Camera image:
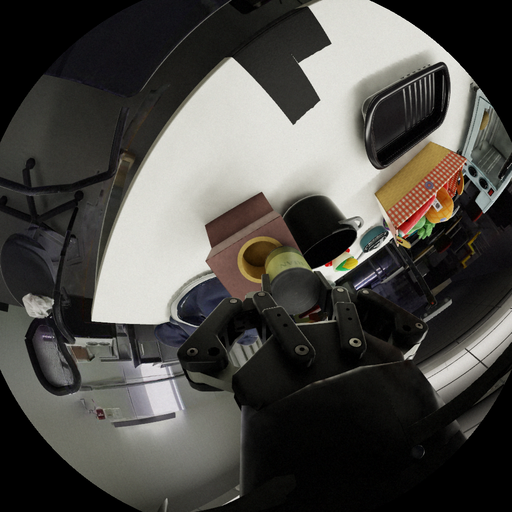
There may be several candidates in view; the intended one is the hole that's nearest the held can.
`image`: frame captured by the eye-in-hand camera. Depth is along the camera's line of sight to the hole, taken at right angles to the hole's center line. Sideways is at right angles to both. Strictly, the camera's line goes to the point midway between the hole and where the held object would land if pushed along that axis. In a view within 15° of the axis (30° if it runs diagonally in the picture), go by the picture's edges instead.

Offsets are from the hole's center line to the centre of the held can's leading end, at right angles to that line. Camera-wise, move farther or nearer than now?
Nearer

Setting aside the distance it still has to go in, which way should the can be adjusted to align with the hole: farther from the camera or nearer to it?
Nearer

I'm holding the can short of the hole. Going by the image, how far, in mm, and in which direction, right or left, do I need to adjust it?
21 mm, left

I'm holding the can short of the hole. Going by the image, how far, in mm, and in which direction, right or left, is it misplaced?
21 mm, right

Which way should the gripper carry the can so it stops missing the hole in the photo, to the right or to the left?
It should carry it to the left.

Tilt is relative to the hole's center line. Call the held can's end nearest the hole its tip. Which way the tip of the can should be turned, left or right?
It should be turned to the left.

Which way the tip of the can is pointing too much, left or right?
It points too much to the right.

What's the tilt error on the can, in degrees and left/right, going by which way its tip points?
3° right
